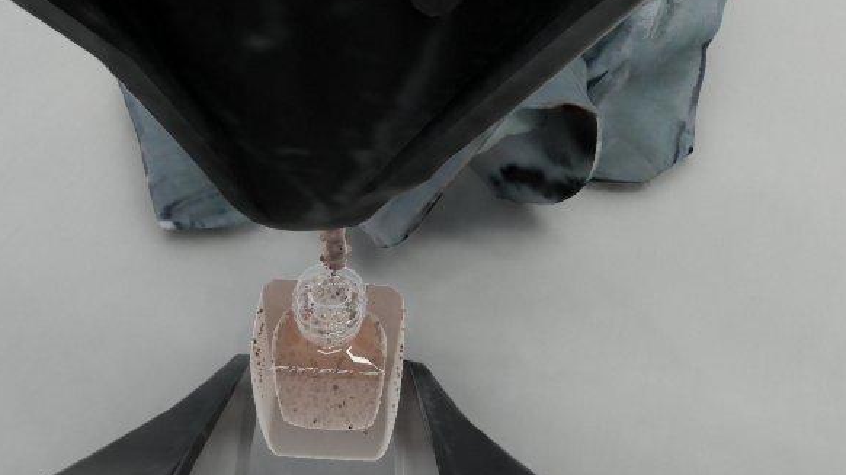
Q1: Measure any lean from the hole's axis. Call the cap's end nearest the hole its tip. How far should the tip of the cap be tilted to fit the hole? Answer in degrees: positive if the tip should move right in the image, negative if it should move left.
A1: -4°
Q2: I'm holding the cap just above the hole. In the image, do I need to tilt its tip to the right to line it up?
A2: No
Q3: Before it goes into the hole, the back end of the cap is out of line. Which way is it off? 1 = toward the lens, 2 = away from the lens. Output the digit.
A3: 1
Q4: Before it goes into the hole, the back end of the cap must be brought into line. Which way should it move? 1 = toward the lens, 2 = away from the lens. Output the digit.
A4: 2
